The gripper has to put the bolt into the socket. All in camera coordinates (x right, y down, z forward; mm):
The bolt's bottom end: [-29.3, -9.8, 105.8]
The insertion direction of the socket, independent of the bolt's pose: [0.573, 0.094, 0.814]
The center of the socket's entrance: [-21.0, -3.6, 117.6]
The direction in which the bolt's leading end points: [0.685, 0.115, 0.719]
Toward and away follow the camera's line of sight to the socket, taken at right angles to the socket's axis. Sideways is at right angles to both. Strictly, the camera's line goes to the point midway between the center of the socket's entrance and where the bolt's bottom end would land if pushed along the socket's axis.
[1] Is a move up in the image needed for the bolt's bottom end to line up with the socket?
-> no
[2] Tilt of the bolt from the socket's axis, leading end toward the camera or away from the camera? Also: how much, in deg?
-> toward, 9 deg
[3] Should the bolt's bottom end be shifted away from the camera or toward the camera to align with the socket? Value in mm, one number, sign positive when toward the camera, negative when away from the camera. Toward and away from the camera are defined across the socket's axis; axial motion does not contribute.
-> 1
